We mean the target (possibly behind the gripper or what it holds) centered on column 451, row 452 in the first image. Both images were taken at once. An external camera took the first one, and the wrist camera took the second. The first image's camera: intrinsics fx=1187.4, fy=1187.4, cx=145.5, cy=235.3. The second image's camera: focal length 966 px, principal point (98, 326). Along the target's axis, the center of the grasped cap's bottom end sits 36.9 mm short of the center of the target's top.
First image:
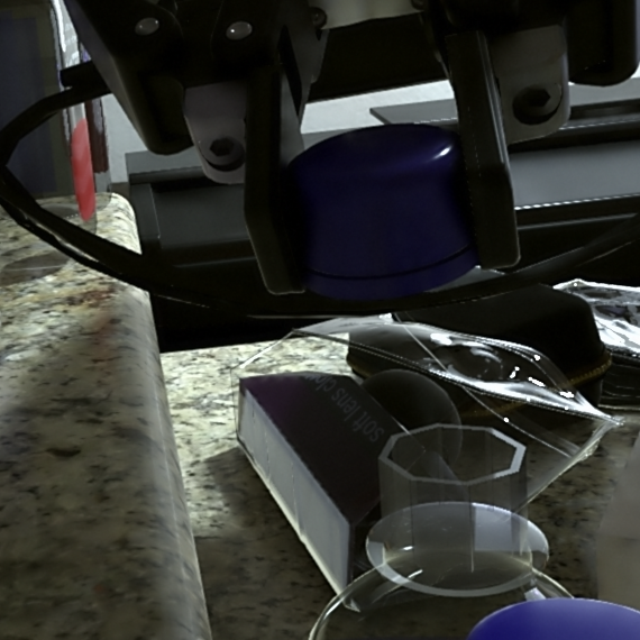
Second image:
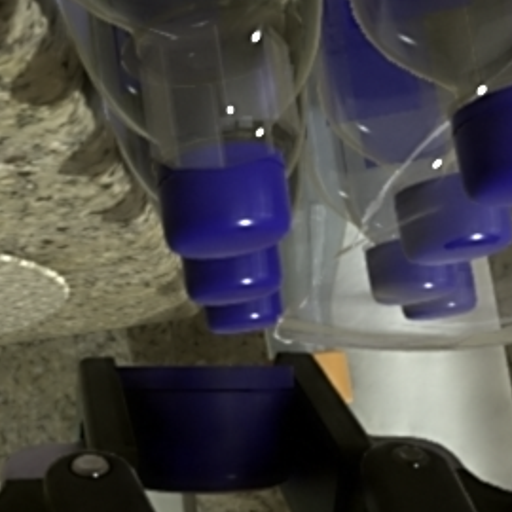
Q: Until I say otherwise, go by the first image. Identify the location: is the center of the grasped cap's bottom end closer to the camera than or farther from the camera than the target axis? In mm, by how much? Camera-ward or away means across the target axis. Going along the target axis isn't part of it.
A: closer, 3.8 mm
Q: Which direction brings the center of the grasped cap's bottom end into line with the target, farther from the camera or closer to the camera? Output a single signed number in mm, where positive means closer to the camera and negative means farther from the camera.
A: -3.8
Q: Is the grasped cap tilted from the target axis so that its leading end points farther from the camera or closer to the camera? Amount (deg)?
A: farther, 7 degrees
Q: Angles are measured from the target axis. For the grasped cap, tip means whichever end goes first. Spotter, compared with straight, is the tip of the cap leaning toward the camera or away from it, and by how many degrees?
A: Away from the camera, 7°
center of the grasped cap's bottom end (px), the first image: (391, 259)
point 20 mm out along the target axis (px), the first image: (447, 345)
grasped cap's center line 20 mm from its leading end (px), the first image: (371, 147)
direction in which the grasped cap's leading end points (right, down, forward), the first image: [0.23, 0.92, 0.33]
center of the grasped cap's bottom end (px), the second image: (201, 365)
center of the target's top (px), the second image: (225, 145)
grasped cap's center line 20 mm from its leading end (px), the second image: (202, 485)
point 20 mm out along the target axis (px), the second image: (241, 258)
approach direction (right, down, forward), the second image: [-0.12, -0.98, 0.15]
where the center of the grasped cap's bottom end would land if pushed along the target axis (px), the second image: (172, 157)
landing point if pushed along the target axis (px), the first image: (401, 462)
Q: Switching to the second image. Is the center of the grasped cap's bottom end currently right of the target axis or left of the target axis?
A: left
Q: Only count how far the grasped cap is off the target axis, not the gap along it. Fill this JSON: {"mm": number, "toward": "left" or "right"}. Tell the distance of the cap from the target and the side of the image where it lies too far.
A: {"mm": 9.2, "toward": "left"}
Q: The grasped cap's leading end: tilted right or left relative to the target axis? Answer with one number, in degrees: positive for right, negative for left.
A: +7
